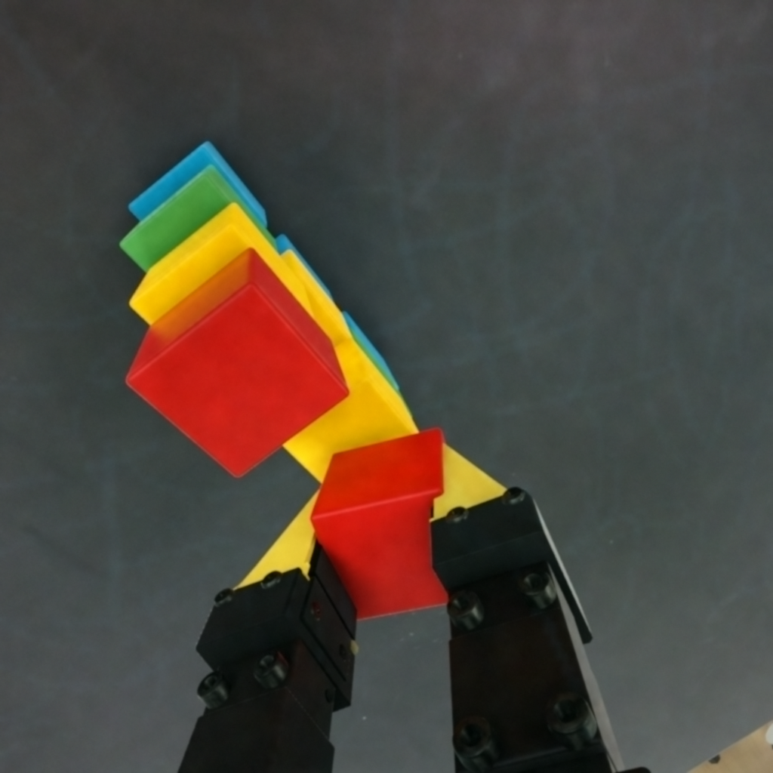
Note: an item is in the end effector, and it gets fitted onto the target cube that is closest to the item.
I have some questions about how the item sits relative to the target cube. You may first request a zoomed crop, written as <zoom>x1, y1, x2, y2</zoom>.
<zoom>190, 220, 570, 600</zoom>
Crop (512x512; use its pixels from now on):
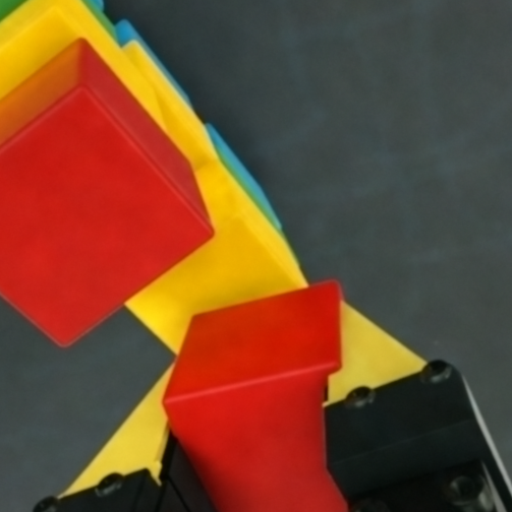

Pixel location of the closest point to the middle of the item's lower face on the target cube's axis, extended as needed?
[233, 334]

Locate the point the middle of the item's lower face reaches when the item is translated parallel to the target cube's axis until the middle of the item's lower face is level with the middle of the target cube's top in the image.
[272, 329]

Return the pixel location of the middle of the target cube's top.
[223, 304]

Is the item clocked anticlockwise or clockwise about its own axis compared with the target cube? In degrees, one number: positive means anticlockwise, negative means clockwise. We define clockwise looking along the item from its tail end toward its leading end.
-17

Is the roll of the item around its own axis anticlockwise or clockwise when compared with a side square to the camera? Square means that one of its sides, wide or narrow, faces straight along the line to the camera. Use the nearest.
anticlockwise

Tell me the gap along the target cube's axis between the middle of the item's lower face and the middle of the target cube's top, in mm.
10.9 mm

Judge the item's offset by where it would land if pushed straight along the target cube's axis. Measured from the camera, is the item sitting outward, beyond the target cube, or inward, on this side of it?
Outward

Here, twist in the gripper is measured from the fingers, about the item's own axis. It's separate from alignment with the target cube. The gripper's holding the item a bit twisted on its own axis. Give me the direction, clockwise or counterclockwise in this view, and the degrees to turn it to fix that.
Counterclockwise, 8°

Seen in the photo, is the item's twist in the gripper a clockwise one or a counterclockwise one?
It's a clockwise twist.

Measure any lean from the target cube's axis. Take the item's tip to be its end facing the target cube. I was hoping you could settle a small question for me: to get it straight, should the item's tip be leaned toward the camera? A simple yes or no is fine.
Yes

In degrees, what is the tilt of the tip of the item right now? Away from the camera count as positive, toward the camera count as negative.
+11°

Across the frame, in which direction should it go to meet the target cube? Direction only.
left

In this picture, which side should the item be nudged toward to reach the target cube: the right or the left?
It should be nudged toward the left.

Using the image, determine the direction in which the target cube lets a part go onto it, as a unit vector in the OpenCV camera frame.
[-0.22, -0.44, 0.87]

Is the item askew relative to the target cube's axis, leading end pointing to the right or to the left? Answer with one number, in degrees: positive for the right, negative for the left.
15

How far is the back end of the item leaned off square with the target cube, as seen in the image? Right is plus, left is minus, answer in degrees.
-15°

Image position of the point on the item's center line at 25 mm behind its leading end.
[276, 439]

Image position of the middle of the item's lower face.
[284, 360]
